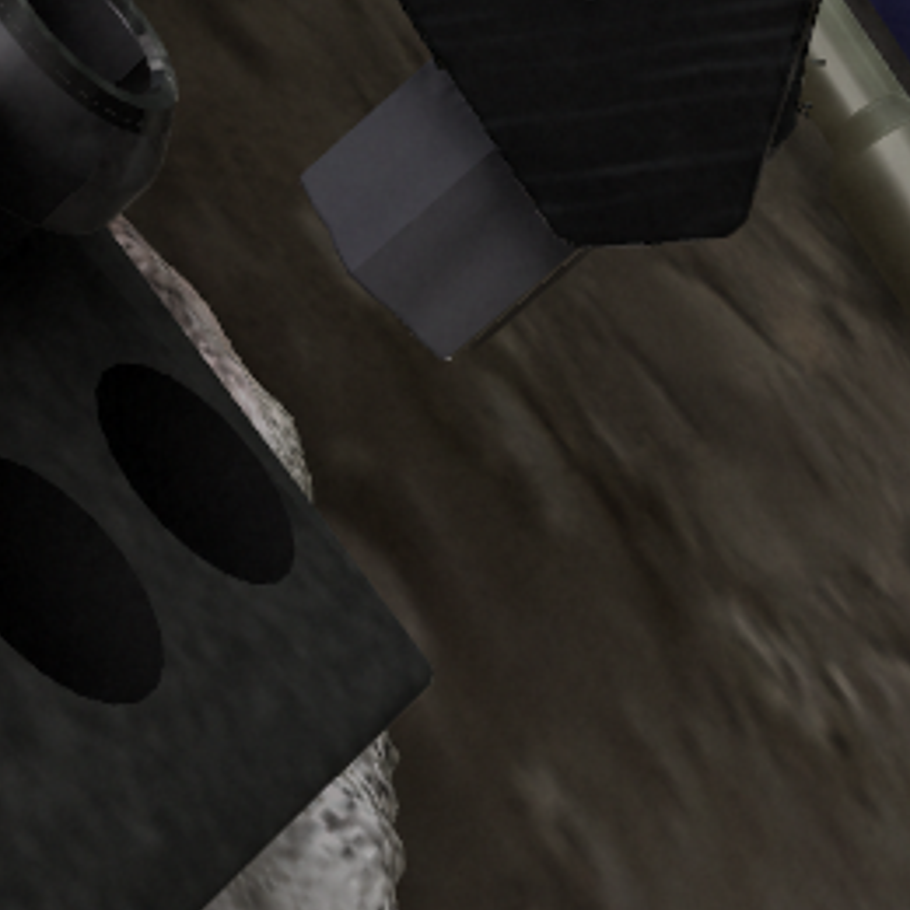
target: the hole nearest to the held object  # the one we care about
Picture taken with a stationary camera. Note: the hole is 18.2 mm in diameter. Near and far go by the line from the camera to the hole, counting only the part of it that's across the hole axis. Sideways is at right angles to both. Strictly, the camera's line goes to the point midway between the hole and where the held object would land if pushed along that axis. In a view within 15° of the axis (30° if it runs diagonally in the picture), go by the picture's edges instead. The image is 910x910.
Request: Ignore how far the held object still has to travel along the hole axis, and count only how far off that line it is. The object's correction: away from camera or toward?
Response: Toward the camera.
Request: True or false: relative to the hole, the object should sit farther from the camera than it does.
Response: False
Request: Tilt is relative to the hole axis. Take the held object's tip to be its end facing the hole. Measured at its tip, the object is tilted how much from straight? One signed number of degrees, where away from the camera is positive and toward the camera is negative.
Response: -5°
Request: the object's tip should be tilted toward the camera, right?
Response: no
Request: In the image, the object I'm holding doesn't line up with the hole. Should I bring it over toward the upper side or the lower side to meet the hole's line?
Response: lower
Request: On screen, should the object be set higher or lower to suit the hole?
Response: lower
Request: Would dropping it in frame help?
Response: Yes
